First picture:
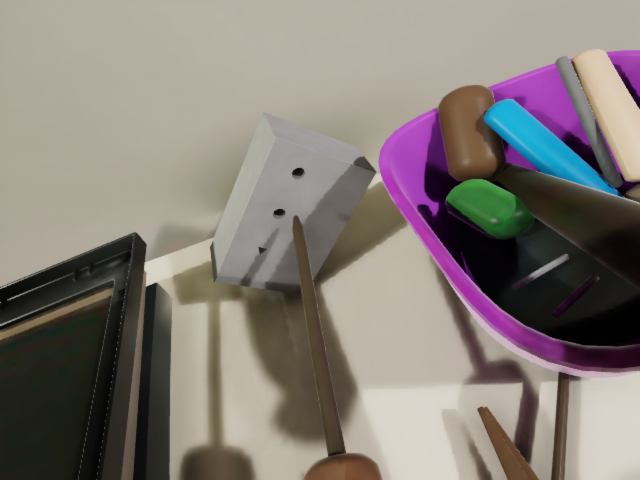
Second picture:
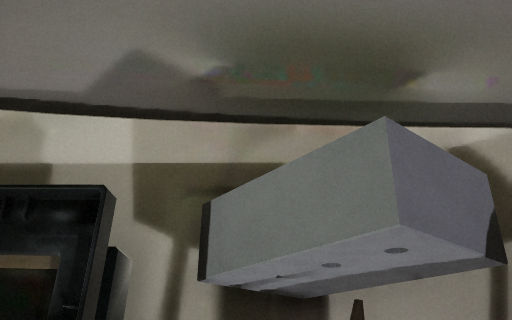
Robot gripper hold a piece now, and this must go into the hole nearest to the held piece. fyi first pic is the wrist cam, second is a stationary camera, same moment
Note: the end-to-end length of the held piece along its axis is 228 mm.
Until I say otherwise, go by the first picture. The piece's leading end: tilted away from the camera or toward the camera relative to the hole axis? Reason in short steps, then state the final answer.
If it were straight, the piece would be seen about 37° from end-on
It's seen about 42° from end-on
Its rear end leans 42 - 37 = 5° away from the camera, so its leading end points toward the camera
=> Toward

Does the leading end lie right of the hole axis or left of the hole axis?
Right

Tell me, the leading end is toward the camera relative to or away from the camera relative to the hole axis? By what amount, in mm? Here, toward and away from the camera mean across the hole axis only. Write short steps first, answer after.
The first picture: leading end at [295, 217], hole at [279, 214]
The second picture: leading end at [358, 299], hole at [331, 265]
Let g be the gap along the axis, d the offset away from the first picture's camera, and s the offset to the right in the first picture
s ≈ 7.0 mm
In the first picture it looks 4.0 mm out along the axis: 0.59 g + 0.81 d - 0.02 s = 4.0
In the second picture it looks 10.2 mm out along the axis: 0.97 g + 0.22 d + 0.03 s = 10.2
Solving: g = 10.9 mm, d = -2.9 mm
=> Toward, 2.9 mm

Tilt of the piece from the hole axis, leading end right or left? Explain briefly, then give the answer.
Leading end at [295, 217]
50 mm back along its center line: [310, 302]
If it were straight, that would be at [326, 290]
The difference has a component of 18.9 px left
At about 2.6 px/mm, that's 18.9 / 2.6 = 7.3 mm
Its rear end leans asin(7.3 / 50) = 8° that way, so its leading end points right
=> Right
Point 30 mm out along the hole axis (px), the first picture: [292, 251]
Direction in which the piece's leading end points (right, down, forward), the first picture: [-0.16, -0.70, 0.69]
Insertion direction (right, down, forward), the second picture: [0.01, -0.89, 0.45]
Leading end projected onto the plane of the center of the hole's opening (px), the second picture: [355, 263]
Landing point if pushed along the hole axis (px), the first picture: [290, 204]
